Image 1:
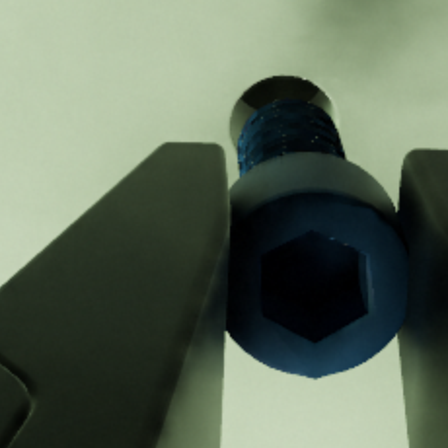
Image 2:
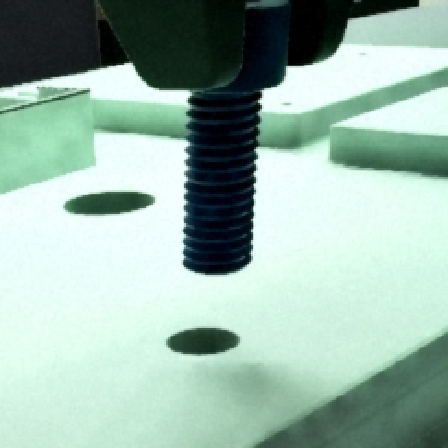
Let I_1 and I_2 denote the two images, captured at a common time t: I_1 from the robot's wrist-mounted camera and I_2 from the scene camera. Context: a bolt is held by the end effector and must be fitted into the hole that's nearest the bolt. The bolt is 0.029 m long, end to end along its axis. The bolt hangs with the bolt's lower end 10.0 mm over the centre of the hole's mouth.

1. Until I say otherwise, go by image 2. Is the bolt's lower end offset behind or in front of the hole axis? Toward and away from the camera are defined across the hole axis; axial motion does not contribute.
In front

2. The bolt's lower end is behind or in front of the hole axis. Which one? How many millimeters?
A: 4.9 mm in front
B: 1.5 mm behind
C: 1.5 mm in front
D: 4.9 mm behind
C

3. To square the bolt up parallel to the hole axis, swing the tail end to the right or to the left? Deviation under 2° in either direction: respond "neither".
Left

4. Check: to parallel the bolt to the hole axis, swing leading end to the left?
No

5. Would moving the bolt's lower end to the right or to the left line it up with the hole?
Left

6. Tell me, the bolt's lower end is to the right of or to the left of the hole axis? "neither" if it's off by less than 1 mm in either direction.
Right

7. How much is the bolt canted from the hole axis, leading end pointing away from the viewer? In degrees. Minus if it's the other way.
+3

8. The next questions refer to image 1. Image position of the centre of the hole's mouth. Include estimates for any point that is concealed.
(284, 126)

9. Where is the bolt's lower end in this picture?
(288, 146)

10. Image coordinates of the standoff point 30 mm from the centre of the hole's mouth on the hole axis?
(304, 293)

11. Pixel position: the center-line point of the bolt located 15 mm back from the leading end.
(299, 212)

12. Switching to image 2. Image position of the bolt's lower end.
(216, 263)

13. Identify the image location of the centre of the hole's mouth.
(202, 340)

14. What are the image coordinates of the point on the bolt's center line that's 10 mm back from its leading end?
(220, 178)

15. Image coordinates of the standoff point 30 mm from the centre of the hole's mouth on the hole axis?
(195, 82)

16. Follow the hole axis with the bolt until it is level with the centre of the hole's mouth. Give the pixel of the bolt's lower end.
(218, 344)

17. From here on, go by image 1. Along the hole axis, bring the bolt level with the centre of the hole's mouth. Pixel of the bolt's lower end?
(283, 99)
